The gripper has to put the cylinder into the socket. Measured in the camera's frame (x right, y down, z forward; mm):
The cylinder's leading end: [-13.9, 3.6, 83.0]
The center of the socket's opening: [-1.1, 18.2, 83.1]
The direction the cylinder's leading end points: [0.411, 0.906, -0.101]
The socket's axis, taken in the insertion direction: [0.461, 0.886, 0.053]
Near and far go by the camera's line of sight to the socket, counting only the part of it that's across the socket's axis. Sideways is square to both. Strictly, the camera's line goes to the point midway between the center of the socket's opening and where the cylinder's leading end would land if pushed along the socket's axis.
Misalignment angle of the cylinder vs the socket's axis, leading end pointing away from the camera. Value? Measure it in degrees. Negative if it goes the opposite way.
-8

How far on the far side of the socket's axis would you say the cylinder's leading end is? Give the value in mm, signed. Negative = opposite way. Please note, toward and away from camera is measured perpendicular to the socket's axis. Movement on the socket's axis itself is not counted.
+1.5

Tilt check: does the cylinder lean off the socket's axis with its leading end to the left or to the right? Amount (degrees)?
left, 4°

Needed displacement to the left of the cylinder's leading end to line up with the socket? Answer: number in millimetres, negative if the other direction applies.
-4.5
